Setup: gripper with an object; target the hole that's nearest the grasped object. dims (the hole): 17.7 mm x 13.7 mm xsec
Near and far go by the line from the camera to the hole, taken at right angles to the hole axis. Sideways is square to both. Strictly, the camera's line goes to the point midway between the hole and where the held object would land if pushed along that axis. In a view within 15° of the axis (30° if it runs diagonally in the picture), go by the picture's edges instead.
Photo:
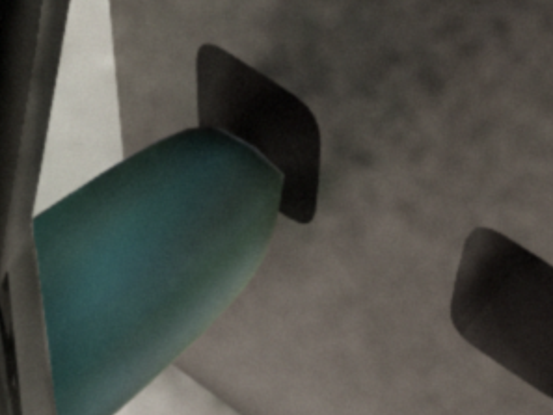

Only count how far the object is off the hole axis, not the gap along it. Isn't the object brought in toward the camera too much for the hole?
No
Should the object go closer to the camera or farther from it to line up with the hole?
Closer
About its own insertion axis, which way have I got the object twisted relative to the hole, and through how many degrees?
Clockwise, through 4 degrees.
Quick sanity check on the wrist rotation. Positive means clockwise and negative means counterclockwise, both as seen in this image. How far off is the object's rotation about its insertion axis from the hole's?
4°
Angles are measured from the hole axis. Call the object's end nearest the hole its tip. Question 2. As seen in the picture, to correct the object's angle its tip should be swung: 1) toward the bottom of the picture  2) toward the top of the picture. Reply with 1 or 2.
2
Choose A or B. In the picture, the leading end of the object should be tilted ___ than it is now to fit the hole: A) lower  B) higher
B
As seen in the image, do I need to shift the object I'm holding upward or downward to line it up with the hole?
upward
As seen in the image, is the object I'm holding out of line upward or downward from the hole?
downward
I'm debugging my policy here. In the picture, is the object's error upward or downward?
Downward
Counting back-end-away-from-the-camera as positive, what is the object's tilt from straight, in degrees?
-9 degrees
